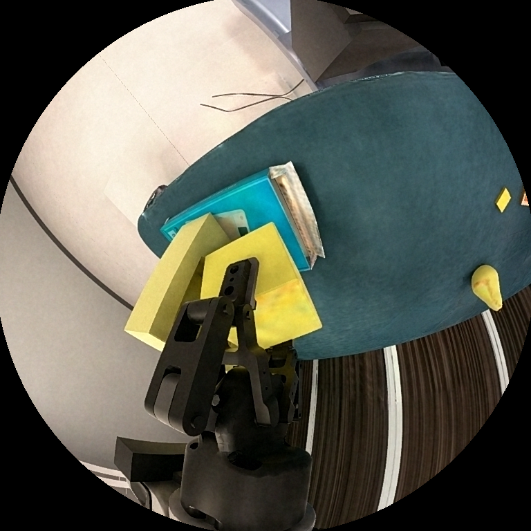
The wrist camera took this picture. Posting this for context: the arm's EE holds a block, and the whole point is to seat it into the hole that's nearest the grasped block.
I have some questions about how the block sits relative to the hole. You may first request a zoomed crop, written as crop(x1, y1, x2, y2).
crop(120, 190, 340, 410)
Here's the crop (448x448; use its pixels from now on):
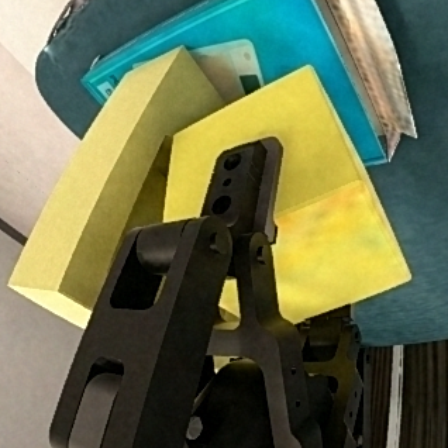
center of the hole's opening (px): x=190, y=241
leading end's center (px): x=215, y=237
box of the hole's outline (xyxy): [105, 132, 246, 339]
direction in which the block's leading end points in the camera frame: [-0.89, 0.43, 0.16]
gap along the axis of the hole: 1.47 cm

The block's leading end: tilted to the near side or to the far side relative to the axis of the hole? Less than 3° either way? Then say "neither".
near side

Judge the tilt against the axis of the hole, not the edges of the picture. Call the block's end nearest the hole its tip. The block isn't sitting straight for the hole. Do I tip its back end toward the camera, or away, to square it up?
Toward

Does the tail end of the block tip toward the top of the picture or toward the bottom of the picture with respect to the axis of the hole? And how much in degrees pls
15° up

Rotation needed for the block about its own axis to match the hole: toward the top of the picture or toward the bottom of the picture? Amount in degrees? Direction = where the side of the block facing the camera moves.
0°

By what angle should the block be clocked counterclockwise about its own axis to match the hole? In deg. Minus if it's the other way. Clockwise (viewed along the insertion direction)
0
